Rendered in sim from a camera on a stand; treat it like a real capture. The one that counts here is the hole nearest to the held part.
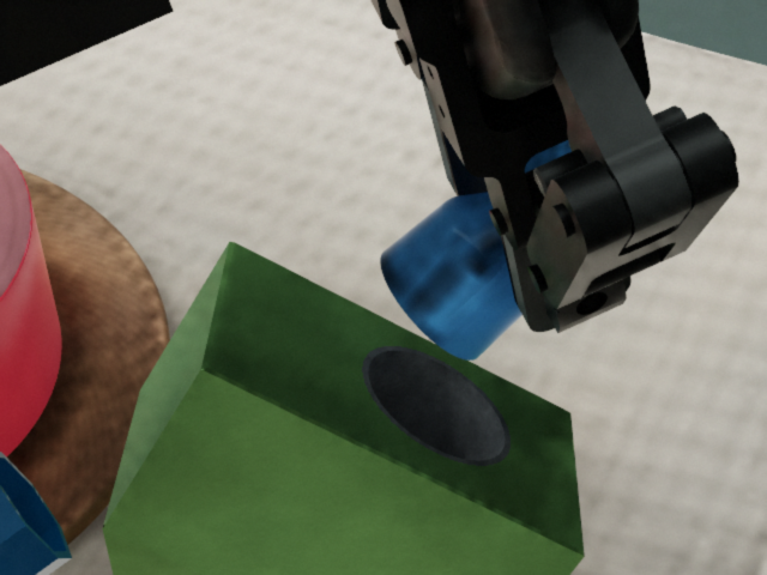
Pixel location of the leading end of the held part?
(429, 305)

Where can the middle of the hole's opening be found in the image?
(437, 404)

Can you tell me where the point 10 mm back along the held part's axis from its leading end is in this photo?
(465, 274)

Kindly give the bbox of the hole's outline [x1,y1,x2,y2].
[368, 350, 504, 460]

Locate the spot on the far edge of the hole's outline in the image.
(457, 373)

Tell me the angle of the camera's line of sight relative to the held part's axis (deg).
70.5

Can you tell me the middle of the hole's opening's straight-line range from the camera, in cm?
38.2 cm

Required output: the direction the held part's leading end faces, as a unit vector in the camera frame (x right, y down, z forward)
[-0.70, 0.62, 0.35]

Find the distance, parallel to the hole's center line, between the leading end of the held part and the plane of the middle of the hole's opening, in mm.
13.1 mm

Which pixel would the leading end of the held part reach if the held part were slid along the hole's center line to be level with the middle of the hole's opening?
(397, 352)

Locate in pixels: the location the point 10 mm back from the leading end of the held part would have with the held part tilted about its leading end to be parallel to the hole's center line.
(454, 268)

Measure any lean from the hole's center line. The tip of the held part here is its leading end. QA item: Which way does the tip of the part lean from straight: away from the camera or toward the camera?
The tip leans 6.1° toward the camera.

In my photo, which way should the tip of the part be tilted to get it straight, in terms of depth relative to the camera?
Away from the camera

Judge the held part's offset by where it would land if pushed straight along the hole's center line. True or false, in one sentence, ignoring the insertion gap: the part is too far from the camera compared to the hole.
True, it is too far from the camera.

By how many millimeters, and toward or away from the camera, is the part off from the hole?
8.8 mm away from the camera.

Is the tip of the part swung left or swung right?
It's swung left.
